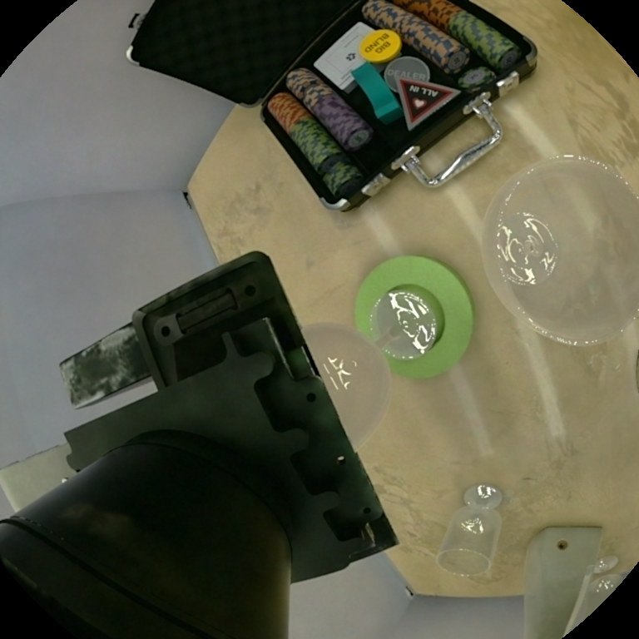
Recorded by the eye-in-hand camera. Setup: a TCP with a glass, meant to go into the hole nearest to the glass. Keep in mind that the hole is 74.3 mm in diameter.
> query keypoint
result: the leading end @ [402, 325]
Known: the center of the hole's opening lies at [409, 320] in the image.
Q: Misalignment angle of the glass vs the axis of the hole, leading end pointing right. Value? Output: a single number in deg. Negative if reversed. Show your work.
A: Leading end at [402, 325]
50 mm back along its center line: [383, 341]
If it were straight, that would be at [382, 340]
The difference has a component of 1.3 px right
At about 1.1 px/mm, that's 1.3 / 1.1 = 1.2 mm
Its back end leans asin(1.2 / 50) = 1° that way, so its leading end points left
Answer: -1
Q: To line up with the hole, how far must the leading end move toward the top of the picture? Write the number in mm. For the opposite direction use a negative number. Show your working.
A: Leading end at [402, 325], hole at [409, 320]
Gap along the axis ≈ 7.1 mm
Pushed straight in, it lands at [404, 323]
Its miss has a component of 4.4 px toward the bottom of the picture
Scale that way ≈ 0.94 px/mm
Offset = 4.4 / 0.94 = 4.7 mm
Answer: 4.7
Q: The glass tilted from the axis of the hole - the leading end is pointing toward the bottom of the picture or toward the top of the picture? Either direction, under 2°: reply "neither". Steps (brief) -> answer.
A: Leading end at [402, 325]
50 mm back along its center line: [383, 341]
If it were straight, that would be at [382, 340]
The difference has a component of 0.5 px toward the bottom of the picture
At about 1.1 px/mm, that's 0.5 / 1.1 = 0.5 mm
Its back end leans asin(0.5 / 50) = 1° that way, so its leading end points toward the top of the picture
Answer: neither
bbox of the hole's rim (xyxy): [376, 283, 444, 354]
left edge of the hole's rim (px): [376, 314]
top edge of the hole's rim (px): [412, 283]
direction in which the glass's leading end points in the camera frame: [0.57, -0.25, 0.78]
